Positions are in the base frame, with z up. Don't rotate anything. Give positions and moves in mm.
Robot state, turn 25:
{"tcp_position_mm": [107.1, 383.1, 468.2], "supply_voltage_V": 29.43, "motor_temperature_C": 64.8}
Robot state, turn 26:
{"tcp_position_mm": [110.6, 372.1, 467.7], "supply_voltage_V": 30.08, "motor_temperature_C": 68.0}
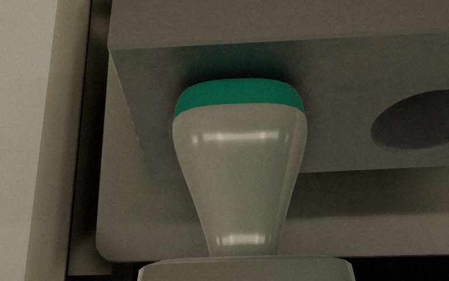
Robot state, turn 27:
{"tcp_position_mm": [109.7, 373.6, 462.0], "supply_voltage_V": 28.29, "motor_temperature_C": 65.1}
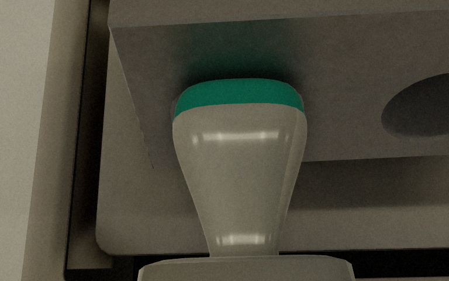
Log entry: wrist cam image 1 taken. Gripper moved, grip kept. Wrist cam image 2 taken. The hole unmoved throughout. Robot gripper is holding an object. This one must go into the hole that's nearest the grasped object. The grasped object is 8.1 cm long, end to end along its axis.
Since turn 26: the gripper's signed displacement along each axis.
[-0.9, 1.5, -5.7]

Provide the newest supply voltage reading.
28.29 V

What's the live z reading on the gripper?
462.0 mm

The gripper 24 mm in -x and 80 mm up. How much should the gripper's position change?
[-24.0, 0.0, 80.0]
